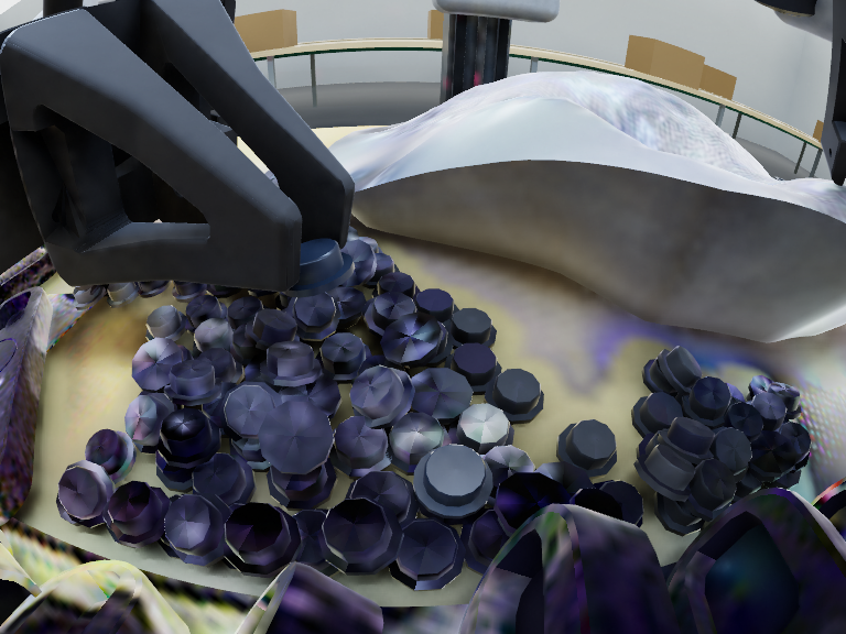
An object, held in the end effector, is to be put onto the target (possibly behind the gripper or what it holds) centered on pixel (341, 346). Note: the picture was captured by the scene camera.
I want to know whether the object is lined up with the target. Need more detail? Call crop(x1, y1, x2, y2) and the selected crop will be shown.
crop(200, 220, 460, 480)
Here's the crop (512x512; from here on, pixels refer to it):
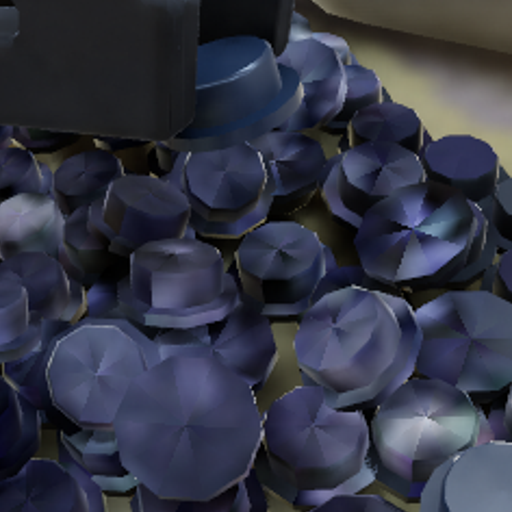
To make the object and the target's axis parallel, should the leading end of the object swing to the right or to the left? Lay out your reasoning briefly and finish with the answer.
Leading end at [230, 111]
10 mm back along its center line: [196, 5]
If it were straight, that would be at [215, 8]
The difference has a component of 18.7 px to the left
At about 12.42 px/mm, that's 18.7 / 12.42 = 1.5 mm
Its tail end leans asin(1.5 / 10) = 9° that way, so its leading end points to the right
Answer: Left
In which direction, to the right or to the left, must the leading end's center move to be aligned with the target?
Right
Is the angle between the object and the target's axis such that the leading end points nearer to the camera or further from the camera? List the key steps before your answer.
If it were straight, the object would be seen about 56° from end-on
It's seen about 66° from end-on
Its tail end leans 66 - 56 = 10° further from the camera, so its leading end points nearer to the camera
Answer: Nearer
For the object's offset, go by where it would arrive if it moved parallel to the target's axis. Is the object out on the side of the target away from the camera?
No
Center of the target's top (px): [278, 248]
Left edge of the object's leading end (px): [158, 133]
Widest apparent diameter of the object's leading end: 151 px
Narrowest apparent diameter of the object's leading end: 63 px
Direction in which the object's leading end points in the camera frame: [0.16, 0.81, 0.56]
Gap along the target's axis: 22.6 mm
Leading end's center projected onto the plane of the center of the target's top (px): [262, 287]
